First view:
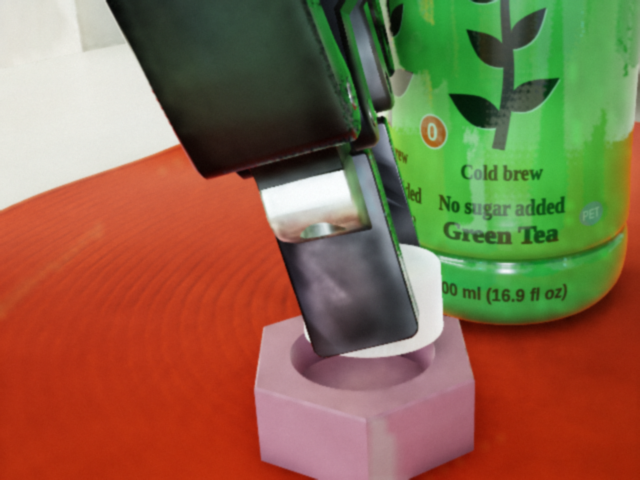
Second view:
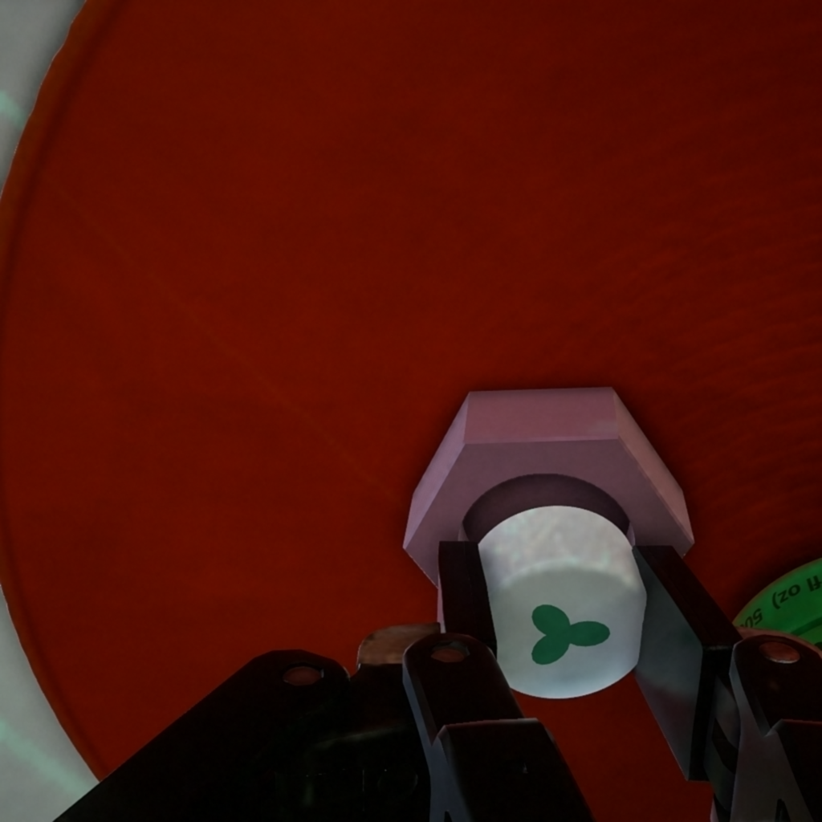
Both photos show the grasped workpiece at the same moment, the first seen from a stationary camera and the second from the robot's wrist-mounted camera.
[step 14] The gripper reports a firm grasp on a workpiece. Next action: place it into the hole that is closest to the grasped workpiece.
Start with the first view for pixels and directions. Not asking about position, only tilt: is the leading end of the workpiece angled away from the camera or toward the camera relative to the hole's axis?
Toward
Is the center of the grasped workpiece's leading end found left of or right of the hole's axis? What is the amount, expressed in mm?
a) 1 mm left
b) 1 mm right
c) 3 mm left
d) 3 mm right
d
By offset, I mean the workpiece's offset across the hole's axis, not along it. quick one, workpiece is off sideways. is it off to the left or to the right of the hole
to the right
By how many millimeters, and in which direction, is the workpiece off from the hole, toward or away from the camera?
1 mm away from the camera
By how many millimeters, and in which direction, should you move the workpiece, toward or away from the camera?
1 mm toward the camera
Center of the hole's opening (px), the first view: x=362, y=350
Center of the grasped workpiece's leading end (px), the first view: x=373, y=331
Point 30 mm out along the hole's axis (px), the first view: x=356, y=225
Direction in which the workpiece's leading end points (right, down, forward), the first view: [0.07, 0.96, 0.28]
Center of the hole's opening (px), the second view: x=545, y=547
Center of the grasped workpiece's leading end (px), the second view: x=550, y=573
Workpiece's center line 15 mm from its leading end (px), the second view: x=563, y=629
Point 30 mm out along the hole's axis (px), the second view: x=547, y=664
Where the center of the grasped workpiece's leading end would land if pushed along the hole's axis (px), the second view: x=550, y=558
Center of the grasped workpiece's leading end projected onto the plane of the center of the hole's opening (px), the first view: x=374, y=348
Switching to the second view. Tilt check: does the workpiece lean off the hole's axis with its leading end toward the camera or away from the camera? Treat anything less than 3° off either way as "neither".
neither
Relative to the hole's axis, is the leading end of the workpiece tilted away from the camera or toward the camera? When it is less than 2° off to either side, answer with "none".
none
